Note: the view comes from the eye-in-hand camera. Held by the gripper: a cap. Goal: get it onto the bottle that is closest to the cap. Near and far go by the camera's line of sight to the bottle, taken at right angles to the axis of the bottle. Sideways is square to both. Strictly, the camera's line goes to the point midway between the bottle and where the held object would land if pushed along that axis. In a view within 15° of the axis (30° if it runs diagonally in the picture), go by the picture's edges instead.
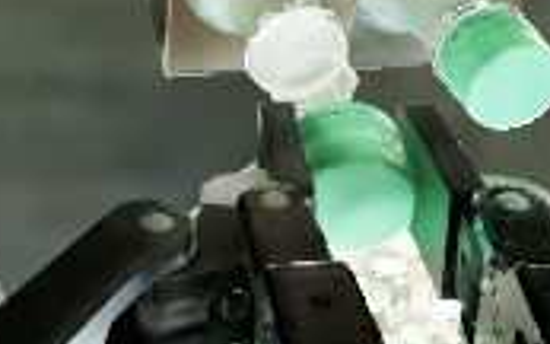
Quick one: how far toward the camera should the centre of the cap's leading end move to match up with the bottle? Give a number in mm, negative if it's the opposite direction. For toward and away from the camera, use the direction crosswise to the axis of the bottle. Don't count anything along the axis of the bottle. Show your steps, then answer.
Leading end at (342, 147), bottle at (315, 88)
Gap along the axis ≈ 19.9 mm
Pushed straight on, it lands at (316, 94)
Its miss has a component of 6.3 px away from the camera
Scale that way ≈ 3.35 px/mm
Offset = 6.3 / 3.35 = 1.9 mm
=> 1.9
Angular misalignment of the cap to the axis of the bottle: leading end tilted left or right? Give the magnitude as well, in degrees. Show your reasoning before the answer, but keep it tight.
Leading end at (342, 147)
10 mm back along its center line: (348, 179)
If it were straight, that would be at (357, 178)
The difference has a component of 7.9 px left
At about 4.89 px/mm, that's 7.9 / 4.89 = 1.6 mm
Its back end leans asin(1.6 / 10) = 9° that way, so its leading end points right
=> right, 9°
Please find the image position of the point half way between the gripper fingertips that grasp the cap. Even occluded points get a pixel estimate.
(343, 145)
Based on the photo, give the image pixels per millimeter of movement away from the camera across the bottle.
3.4
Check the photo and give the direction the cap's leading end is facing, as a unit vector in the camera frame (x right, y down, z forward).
[0.01, -0.49, 0.87]
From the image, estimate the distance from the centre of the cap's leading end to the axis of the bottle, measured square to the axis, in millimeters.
1.9 mm
